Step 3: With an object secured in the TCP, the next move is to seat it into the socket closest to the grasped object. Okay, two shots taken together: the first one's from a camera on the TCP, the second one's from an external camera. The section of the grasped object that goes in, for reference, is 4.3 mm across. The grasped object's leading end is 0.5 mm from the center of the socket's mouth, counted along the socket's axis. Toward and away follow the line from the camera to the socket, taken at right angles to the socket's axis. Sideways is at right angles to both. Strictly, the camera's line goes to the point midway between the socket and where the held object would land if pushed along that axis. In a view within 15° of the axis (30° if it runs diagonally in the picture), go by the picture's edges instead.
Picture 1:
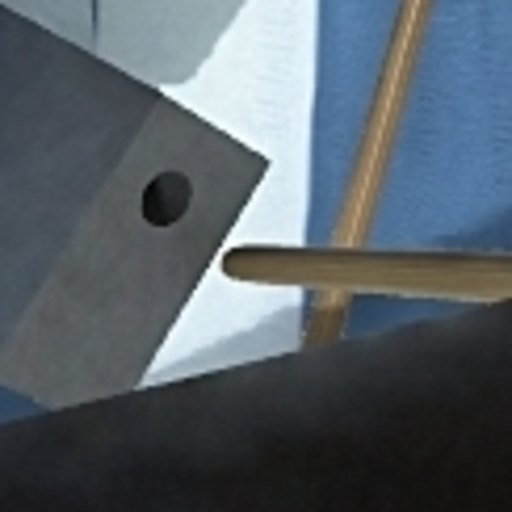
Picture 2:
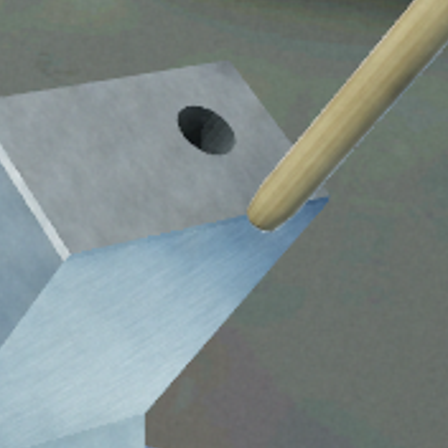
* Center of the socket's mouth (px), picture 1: [166, 198]
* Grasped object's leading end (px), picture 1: [228, 262]
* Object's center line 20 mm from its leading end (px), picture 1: [346, 268]
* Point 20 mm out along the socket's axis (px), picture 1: [274, 264]
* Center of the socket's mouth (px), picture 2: [206, 130]
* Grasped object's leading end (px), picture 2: [257, 224]
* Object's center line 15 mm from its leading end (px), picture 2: [365, 98]
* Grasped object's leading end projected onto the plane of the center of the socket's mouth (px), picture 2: [254, 227]
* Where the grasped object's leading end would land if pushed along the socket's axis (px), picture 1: [226, 260]
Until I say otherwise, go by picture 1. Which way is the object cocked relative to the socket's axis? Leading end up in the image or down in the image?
Down
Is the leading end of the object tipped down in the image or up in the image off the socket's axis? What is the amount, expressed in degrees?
15.6 deg down
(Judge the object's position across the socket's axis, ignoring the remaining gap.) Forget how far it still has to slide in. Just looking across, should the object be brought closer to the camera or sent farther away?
closer
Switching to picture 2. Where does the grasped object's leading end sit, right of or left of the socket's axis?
Right
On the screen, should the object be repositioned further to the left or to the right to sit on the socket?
It should be repositioned further to the left.
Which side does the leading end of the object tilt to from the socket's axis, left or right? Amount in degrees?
1.3 deg left
